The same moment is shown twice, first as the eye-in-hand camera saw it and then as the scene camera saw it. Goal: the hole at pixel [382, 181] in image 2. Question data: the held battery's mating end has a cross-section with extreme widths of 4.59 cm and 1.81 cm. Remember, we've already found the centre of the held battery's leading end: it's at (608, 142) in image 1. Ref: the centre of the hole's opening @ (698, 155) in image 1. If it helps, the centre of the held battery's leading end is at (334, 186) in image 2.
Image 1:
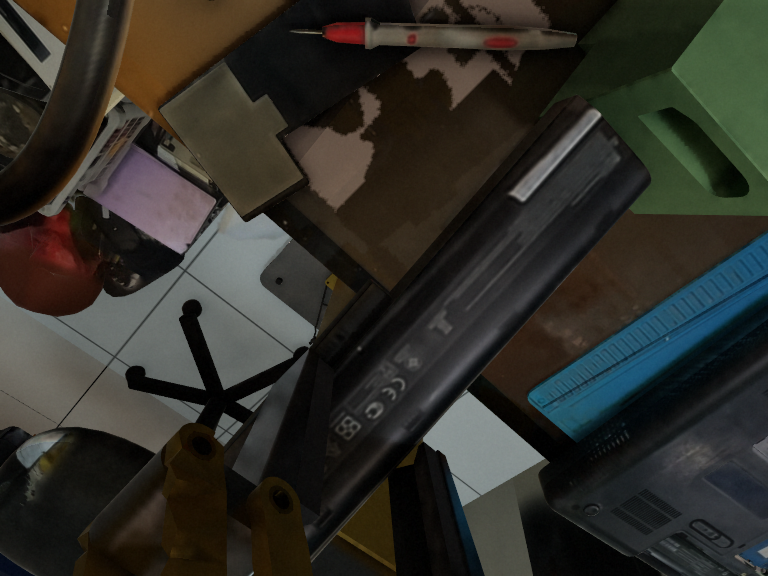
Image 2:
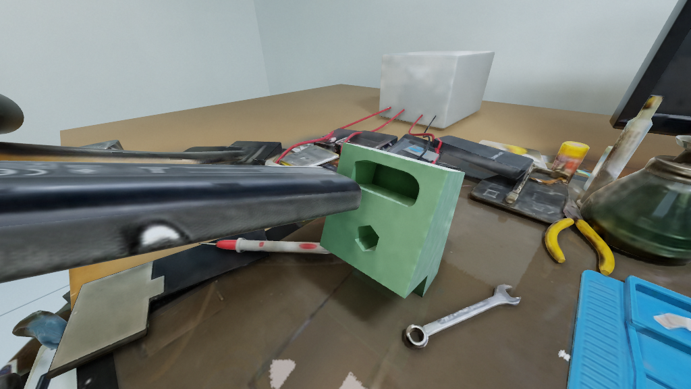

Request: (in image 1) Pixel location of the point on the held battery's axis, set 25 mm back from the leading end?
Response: (562, 194)

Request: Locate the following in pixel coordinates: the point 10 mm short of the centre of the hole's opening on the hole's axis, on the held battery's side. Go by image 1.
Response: (680, 178)

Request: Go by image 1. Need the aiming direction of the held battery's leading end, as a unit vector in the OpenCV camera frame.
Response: [0.66, -0.75, -0.05]

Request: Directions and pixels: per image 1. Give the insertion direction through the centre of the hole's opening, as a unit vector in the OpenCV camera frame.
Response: [0.61, -0.79, -0.02]

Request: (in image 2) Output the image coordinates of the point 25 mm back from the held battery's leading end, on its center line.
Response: (304, 188)

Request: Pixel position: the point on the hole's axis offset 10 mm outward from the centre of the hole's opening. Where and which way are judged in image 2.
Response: (374, 181)

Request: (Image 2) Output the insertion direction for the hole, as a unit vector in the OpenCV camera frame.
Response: [0.59, -0.05, 0.80]

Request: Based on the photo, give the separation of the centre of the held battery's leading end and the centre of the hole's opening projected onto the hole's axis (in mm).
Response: 13.2

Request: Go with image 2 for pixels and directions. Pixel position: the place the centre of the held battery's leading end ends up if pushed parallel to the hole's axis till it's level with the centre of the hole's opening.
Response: (346, 185)

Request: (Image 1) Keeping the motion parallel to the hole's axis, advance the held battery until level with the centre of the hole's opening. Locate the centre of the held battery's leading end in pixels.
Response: (630, 113)

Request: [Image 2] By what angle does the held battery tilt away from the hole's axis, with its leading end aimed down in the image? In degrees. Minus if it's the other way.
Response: -1

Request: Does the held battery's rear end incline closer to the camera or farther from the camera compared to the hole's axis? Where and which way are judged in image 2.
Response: Farther

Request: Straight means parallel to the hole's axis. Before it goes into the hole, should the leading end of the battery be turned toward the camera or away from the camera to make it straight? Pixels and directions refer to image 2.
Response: away

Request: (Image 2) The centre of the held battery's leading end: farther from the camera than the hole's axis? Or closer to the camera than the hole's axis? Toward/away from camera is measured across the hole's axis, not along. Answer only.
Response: Farther

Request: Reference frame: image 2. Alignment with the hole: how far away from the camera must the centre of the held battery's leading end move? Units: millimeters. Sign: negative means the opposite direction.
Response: -27.7

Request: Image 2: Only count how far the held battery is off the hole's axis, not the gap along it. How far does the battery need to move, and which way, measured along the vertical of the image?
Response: 2.2 mm toward the top

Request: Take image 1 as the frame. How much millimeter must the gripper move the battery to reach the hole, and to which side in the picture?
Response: 27.6 mm to the right
